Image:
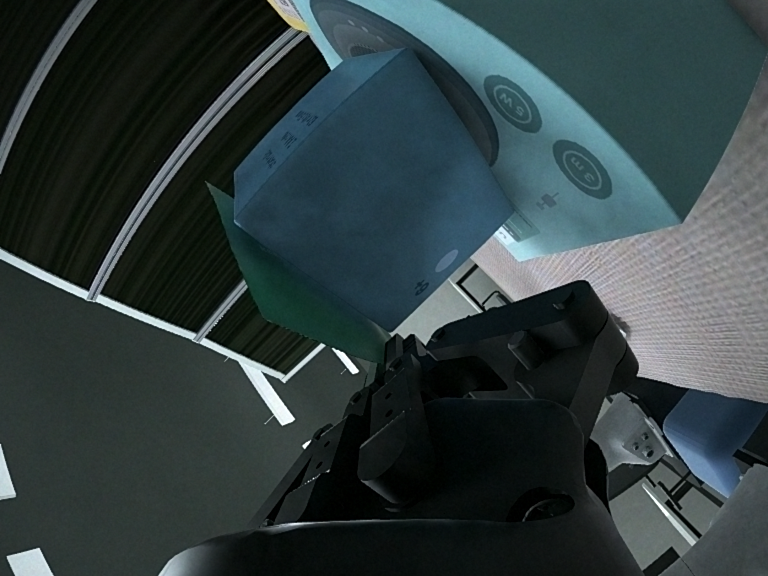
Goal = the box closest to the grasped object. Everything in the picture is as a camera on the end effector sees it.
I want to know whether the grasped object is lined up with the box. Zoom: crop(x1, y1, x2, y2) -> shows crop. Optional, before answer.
crop(140, 60, 510, 430)
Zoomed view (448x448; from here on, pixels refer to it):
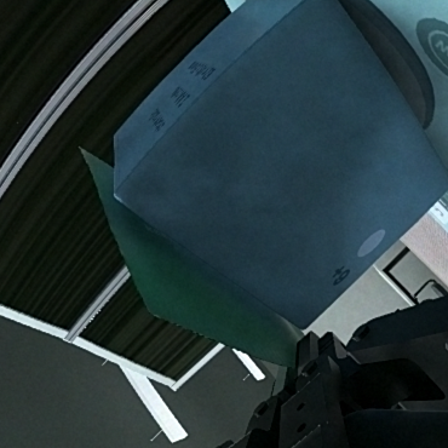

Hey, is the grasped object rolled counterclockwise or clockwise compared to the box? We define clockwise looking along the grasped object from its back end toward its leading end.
Clockwise

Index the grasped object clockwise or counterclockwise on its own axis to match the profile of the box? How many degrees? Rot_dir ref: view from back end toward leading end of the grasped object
Counterclockwise, 12°

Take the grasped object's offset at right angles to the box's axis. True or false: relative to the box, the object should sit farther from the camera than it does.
True

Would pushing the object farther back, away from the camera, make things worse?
No

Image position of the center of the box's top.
(200, 230)

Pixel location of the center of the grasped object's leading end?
(219, 266)

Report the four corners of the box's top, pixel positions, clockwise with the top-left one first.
(111, 136), (248, 246), (304, 334), (111, 199)

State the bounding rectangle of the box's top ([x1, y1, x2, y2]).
[111, 136, 304, 334]

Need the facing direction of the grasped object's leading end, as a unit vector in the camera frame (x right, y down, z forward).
[0.70, -0.70, -0.12]

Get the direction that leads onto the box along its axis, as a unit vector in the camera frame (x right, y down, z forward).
[0.71, -0.70, -0.12]

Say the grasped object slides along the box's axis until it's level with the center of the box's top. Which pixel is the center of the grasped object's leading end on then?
(225, 260)

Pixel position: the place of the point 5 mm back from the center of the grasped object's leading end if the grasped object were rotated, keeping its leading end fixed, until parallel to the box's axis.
(210, 275)

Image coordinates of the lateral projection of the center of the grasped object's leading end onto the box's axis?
(195, 235)
